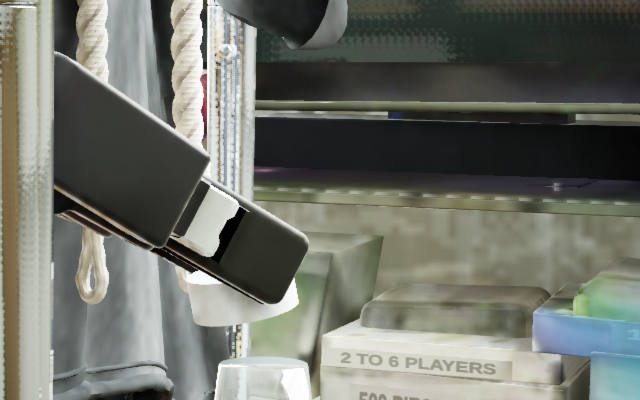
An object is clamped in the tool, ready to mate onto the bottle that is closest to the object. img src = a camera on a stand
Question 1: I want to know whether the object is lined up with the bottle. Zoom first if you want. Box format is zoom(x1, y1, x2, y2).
zoom(110, 180, 330, 400)
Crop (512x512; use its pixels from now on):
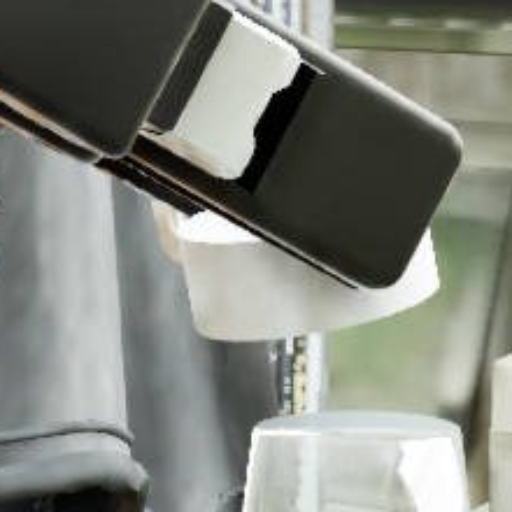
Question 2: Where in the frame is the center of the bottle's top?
(357, 428)
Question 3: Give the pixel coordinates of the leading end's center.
(317, 305)
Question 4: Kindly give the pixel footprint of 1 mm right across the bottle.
8.3
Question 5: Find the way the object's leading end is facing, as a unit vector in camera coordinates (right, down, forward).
[0.17, 0.97, 0.17]
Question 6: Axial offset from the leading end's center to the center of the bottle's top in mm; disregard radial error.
15.3 mm
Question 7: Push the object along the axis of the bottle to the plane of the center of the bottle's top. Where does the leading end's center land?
(316, 431)
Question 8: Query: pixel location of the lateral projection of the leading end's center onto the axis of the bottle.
(357, 302)
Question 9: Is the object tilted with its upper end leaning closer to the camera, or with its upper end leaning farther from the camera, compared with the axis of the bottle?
closer
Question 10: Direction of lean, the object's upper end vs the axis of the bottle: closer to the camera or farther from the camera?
closer
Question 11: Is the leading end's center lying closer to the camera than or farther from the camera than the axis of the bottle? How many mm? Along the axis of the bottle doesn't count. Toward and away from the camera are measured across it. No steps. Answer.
2.1 mm closer
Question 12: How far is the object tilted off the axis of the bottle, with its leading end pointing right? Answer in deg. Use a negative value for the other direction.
10.7
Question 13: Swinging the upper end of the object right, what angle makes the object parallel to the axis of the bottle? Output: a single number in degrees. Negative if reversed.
10.7
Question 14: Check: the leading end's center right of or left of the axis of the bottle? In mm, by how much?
4.9 mm left
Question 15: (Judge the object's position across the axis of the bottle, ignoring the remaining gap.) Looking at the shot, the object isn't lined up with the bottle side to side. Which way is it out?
Left
